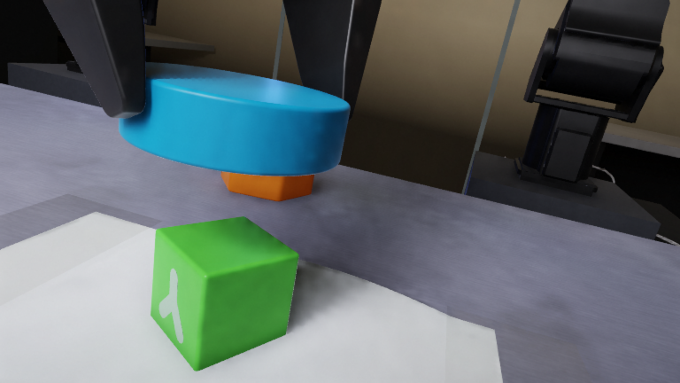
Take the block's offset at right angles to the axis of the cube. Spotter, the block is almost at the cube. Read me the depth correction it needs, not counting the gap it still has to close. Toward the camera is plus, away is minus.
+2 mm
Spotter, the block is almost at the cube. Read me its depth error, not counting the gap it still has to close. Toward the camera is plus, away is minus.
-2 mm
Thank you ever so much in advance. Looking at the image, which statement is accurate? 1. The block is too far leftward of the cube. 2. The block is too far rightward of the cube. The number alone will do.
1
